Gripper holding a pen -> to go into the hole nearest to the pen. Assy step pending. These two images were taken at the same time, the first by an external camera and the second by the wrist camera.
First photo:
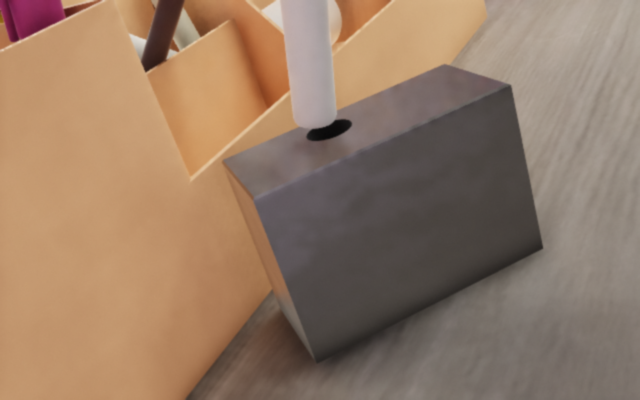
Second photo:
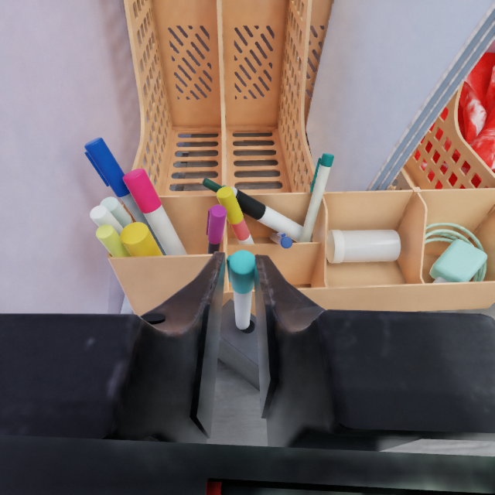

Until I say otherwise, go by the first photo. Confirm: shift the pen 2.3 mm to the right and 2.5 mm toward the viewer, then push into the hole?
Not yet. That move goes the wrong way. Swing the pen's tail end 11° to the left and 9° away from the viewer, pivoting on its lower end. Move the pen 2.3 mm to the right and 2.5 mm away from the viewer. Then guide it straight in.
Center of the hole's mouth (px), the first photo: [329, 129]
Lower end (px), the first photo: [315, 120]
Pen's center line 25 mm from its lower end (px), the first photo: [305, 15]
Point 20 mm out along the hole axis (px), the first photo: [303, 49]
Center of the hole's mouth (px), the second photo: [247, 326]
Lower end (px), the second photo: [242, 323]
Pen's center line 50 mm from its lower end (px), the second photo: [242, 301]
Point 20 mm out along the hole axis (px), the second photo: [247, 312]
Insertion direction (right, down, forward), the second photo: [-0.01, 0.66, 0.75]
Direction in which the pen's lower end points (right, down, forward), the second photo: [-0.01, 0.45, 0.89]
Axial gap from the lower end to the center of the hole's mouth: 4.2 mm
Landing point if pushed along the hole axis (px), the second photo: [242, 325]
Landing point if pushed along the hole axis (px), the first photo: [320, 136]
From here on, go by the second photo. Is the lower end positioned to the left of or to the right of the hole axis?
Left
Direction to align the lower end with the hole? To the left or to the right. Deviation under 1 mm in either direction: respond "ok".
Right
